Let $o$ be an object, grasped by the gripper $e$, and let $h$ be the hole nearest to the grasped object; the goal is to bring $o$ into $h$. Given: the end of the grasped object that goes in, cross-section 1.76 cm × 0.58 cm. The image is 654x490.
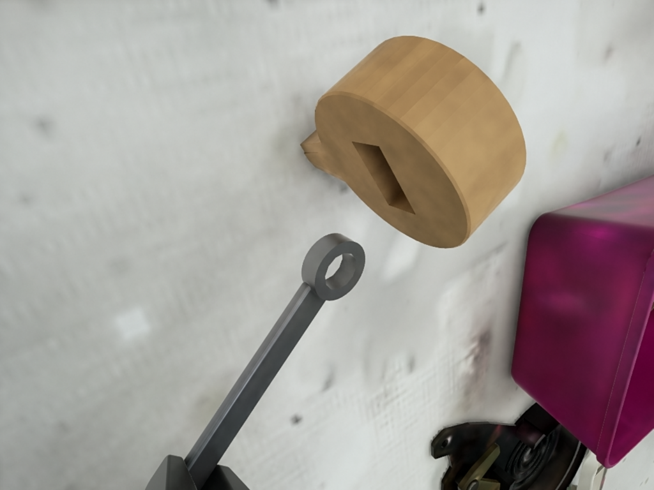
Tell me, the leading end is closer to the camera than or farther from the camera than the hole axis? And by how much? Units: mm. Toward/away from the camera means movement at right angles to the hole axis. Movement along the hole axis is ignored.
7.6 mm farther
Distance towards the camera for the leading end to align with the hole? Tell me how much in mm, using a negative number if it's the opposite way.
7.6
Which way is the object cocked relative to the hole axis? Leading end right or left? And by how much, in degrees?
11° left
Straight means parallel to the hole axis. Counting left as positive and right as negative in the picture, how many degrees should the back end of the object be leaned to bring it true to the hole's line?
11°
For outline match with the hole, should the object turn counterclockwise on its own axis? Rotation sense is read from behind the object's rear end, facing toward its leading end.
Yes
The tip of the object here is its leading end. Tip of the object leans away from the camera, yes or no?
No
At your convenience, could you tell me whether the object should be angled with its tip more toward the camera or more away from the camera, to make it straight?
Away
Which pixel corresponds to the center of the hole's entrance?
(384, 178)
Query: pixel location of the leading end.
(352, 240)
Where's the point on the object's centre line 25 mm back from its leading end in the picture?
(301, 317)
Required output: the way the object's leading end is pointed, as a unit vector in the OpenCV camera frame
[0.55, -0.84, 0.03]
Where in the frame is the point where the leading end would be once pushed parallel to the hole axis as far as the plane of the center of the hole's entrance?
(390, 200)
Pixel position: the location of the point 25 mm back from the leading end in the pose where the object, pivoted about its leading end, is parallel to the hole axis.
(286, 306)
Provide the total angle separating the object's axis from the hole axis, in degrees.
14
